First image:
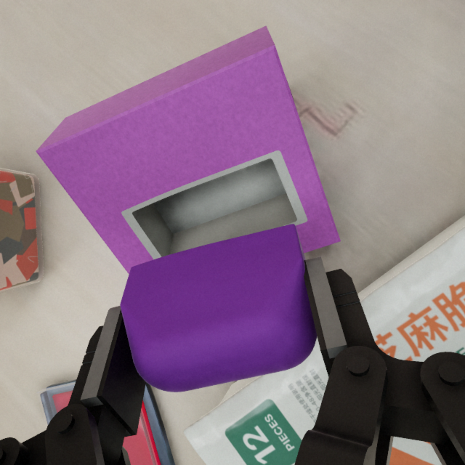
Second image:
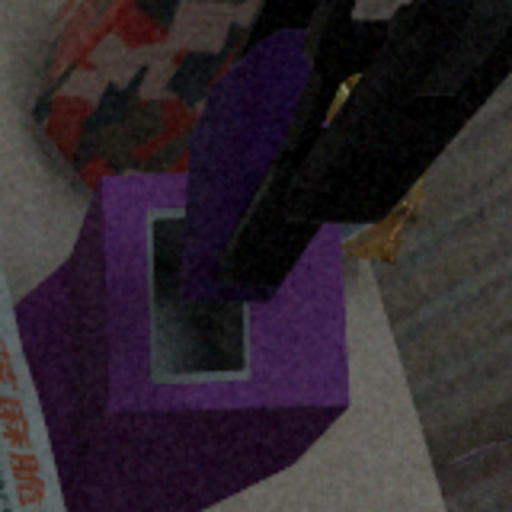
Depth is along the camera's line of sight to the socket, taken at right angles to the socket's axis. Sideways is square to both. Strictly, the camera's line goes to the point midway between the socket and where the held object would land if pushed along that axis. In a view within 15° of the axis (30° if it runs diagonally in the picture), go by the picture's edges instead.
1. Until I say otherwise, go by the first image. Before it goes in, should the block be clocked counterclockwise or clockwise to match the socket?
counterclockwise
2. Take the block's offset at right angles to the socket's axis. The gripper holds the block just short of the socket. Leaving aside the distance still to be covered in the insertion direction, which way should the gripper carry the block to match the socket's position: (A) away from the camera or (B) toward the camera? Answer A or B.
B
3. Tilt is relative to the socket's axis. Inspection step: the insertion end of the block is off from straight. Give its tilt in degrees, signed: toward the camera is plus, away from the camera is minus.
2°
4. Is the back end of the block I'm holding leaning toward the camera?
No.
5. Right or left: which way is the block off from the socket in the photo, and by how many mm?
Right, 3.8 mm
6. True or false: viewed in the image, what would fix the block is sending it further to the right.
False
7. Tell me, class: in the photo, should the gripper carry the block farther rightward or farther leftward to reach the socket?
It should carry it farther leftward.
